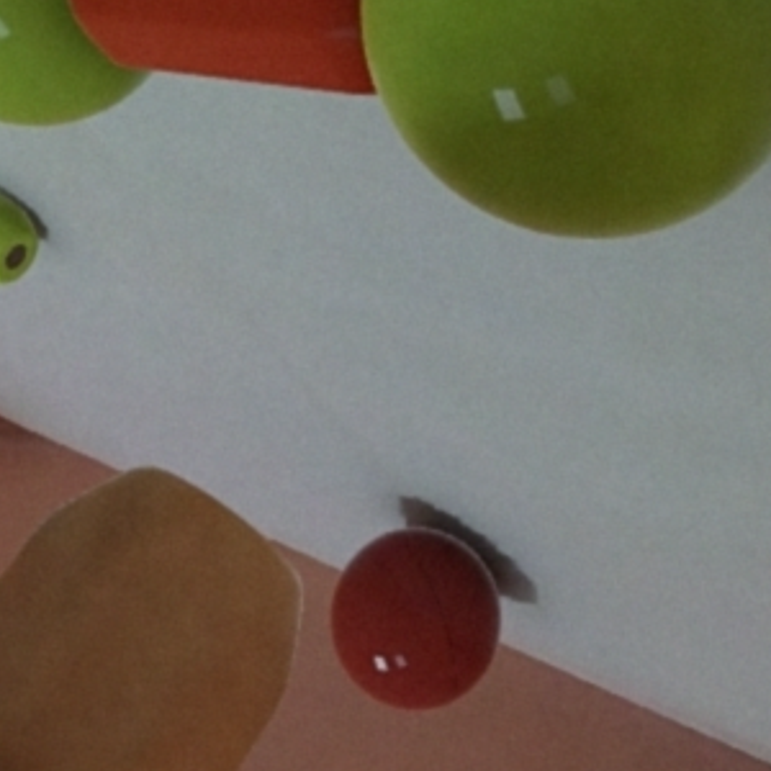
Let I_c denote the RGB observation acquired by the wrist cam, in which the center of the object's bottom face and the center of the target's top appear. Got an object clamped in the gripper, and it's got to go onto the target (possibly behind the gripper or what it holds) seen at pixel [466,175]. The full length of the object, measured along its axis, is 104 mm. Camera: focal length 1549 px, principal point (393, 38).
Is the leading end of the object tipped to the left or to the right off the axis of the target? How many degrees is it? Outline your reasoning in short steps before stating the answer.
Leading end at (446, 208)
30 mm back along its center line: (188, 574)
If it were straight, that would be at (179, 568)
The difference has a component of 11.2 px to the right
At about 16.36 px/mm, that's 11.2 / 16.36 = 0.7 mm
Its back end leans asin(0.7 / 30) = 1° that way, so its leading end points to the left
Answer: 1° left
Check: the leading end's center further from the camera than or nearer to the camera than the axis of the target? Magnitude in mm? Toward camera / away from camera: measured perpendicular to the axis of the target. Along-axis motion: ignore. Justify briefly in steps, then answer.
Leading end at (446, 208), target at (466, 175)
Gap along the axis ≈ 2.3 mm
Pushed straight on, it lands at (463, 185)
Its miss has a component of 9.6 px further from the camera
Scale that way ≈ 5.85 px/mm
Offset = 9.6 / 5.85 = 1.6 mm
Answer: 1.6 mm further
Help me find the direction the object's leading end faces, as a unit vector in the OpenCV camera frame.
[0.54, -0.69, 0.48]
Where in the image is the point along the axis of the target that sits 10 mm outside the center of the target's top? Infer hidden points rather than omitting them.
(385, 283)
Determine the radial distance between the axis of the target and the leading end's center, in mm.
1.7
